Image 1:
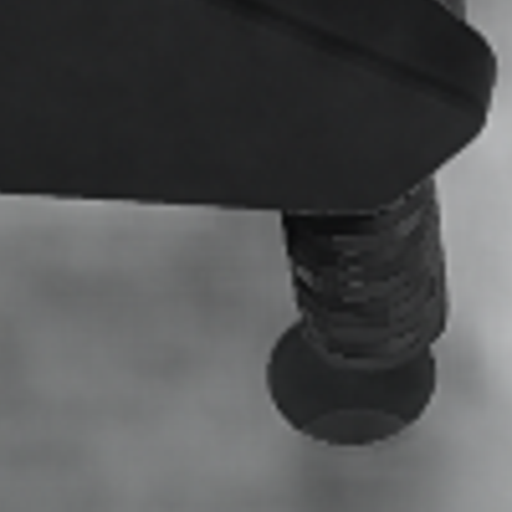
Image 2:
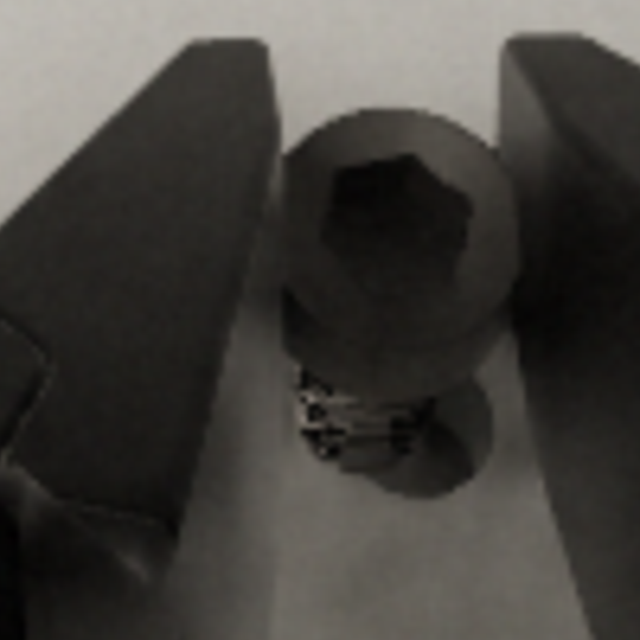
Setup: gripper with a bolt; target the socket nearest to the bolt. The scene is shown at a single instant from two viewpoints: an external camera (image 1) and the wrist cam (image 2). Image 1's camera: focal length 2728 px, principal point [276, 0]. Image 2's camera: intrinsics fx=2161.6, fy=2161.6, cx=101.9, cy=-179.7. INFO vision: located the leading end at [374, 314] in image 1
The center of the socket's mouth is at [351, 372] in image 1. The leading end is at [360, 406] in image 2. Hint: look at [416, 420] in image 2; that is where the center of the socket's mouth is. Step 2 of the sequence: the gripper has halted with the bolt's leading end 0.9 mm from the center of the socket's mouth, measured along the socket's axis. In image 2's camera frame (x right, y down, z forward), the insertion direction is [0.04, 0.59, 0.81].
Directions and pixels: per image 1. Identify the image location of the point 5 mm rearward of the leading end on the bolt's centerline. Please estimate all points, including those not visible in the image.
[366, 258]
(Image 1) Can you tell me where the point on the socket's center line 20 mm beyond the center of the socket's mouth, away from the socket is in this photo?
[338, 135]
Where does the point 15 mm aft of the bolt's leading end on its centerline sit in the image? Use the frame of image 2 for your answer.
[377, 318]
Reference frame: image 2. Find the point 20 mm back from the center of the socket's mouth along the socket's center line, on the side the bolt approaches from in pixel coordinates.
[445, 280]
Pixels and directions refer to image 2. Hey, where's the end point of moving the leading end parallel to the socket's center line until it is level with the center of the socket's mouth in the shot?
[359, 411]
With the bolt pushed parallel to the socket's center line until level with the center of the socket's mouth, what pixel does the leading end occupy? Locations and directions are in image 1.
[375, 323]
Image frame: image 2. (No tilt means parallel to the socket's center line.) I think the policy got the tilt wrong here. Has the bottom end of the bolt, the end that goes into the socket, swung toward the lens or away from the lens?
away
